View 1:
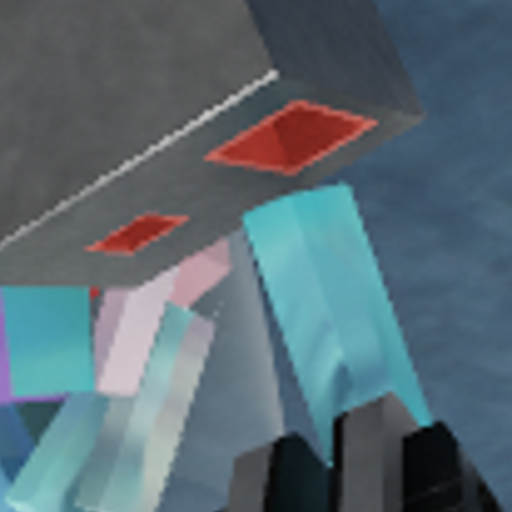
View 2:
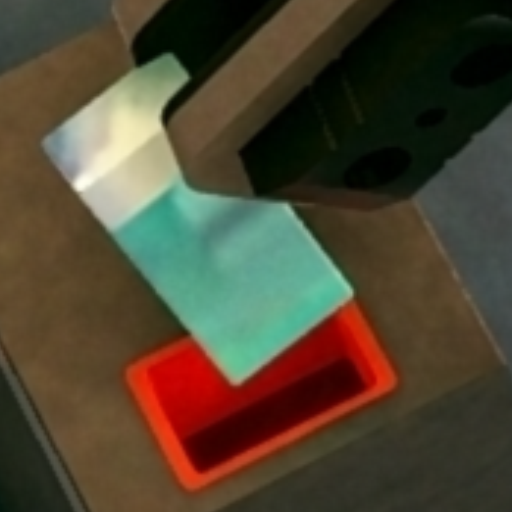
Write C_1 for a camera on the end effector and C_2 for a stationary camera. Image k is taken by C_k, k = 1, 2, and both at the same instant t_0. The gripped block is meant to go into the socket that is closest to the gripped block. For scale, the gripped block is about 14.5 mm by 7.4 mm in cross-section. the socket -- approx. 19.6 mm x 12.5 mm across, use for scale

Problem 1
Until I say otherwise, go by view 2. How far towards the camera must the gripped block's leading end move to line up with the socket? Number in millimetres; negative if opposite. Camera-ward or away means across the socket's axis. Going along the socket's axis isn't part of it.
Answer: +1.9
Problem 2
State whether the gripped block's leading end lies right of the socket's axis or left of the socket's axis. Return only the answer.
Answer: Right
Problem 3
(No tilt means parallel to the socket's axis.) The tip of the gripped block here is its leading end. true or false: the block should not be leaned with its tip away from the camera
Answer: false
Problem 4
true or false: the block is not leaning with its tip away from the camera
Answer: true
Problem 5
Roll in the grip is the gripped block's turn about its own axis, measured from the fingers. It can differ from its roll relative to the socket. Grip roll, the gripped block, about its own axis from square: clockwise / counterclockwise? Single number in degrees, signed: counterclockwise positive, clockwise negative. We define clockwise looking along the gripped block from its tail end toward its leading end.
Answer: +14
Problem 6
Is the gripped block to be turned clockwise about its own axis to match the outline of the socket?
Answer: Yes
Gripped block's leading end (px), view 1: [295, 197]
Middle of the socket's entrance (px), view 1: [294, 139]
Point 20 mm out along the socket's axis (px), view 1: [356, 282]
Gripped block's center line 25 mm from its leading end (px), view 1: [363, 391]
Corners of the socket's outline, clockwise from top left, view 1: [215, 155], [296, 105], [368, 124], [292, 169]
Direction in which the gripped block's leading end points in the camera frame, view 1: [-0.34, -0.94, 0.05]
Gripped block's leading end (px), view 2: [276, 316]
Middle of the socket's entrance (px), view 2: [260, 377]
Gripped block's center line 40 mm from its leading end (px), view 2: [128, 128]
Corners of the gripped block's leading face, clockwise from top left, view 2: [196, 337], [316, 244], [356, 295], [236, 389]
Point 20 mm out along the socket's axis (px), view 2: [229, 295]
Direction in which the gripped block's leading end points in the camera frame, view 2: [0.37, 0.46, 0.81]
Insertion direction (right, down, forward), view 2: [0.19, 0.42, 0.89]
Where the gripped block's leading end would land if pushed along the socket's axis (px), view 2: [288, 348]
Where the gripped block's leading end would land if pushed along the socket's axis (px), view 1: [271, 141]
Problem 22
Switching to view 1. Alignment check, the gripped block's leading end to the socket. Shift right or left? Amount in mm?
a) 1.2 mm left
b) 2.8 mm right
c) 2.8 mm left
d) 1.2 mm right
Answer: b
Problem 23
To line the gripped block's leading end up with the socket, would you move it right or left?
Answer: Right
